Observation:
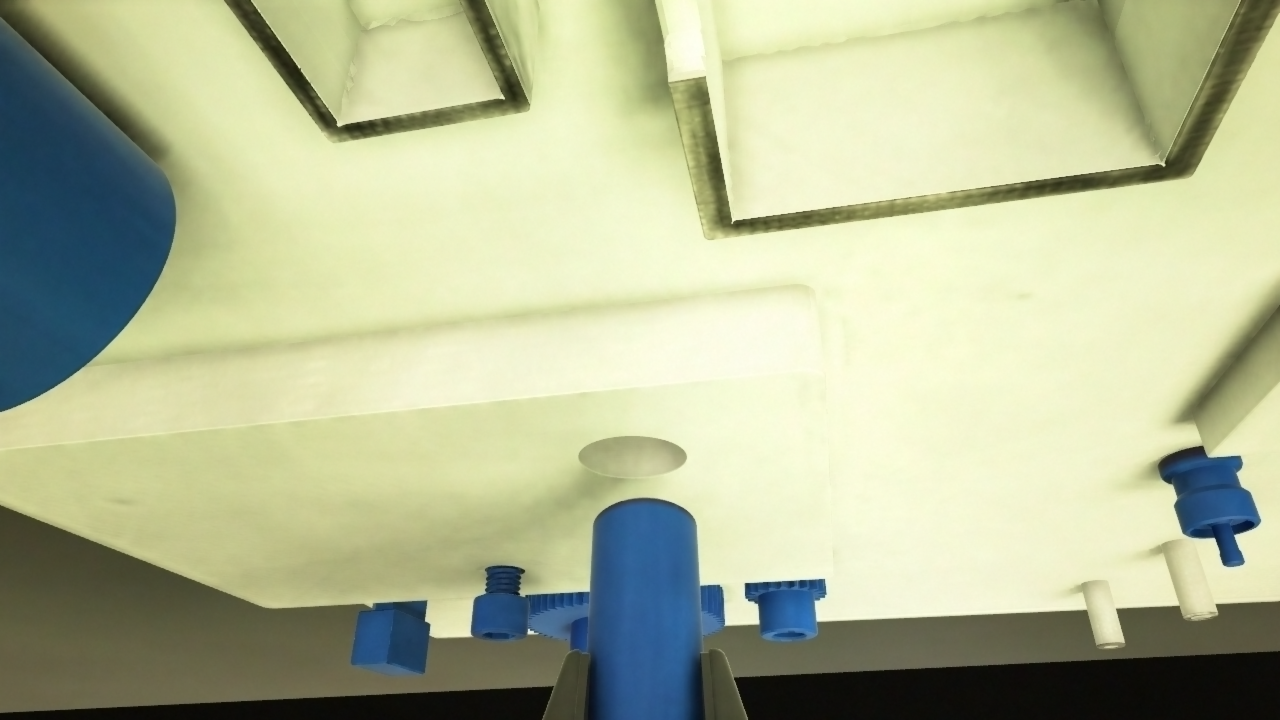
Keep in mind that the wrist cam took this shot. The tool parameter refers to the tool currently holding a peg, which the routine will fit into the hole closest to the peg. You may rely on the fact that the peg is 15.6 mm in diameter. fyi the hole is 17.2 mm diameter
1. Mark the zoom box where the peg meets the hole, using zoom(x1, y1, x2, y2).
zoom(420, 190, 950, 720)
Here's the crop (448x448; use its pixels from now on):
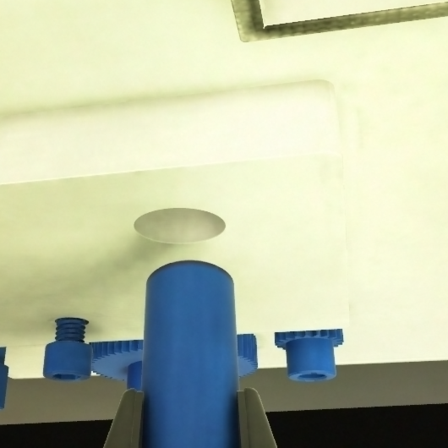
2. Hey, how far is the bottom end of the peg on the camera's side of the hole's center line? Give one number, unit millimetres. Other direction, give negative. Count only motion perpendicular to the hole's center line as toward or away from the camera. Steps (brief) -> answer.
Leading end at (190, 284), hole at (179, 227)
Gap along the axis ≈ 12.1 mm
Pushed straight in, it lands at (189, 221)
Its miss has a component of 6.2 px towards the camera
Scale that way ≈ 2.08 px/mm
Offset = 6.2 / 2.08 = 3.0 mm
Final answer: 3.0
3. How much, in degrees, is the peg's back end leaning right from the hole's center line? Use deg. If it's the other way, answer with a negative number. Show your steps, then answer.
Leading end at (190, 284)
20 mm back along its center line: (190, 391)
If it were straight, that would be at (190, 401)
The difference has a component of 0.3 px left
At about 6.19 px/mm, that's 0.3 / 6.19 = 0.0 mm
Its back end leans asin(0.0 / 20) = 0° that way
Final answer: 0
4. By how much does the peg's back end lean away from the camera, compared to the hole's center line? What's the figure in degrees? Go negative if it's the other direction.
-16
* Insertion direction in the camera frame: [0.00, -0.87, 0.49]
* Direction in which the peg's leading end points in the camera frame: [0.00, -0.71, 0.71]
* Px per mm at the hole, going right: 5.2
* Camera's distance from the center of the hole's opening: 13.6 cm
